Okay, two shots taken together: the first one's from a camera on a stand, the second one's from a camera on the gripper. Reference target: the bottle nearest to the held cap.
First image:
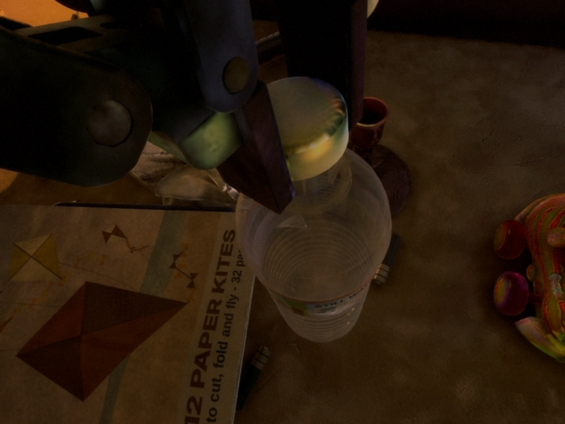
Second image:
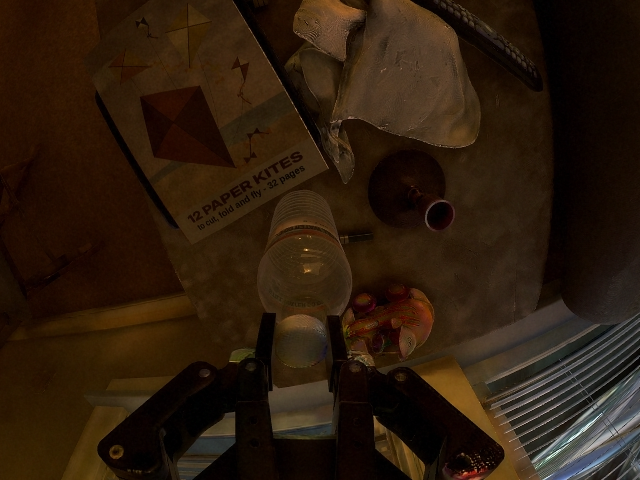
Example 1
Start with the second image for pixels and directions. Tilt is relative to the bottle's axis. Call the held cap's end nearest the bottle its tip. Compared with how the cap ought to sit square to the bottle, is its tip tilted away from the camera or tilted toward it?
Away from the camera
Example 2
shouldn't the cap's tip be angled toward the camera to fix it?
yes
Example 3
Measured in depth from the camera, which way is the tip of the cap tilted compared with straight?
Away from the camera
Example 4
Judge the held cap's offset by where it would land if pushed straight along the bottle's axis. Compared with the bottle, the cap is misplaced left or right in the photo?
Left
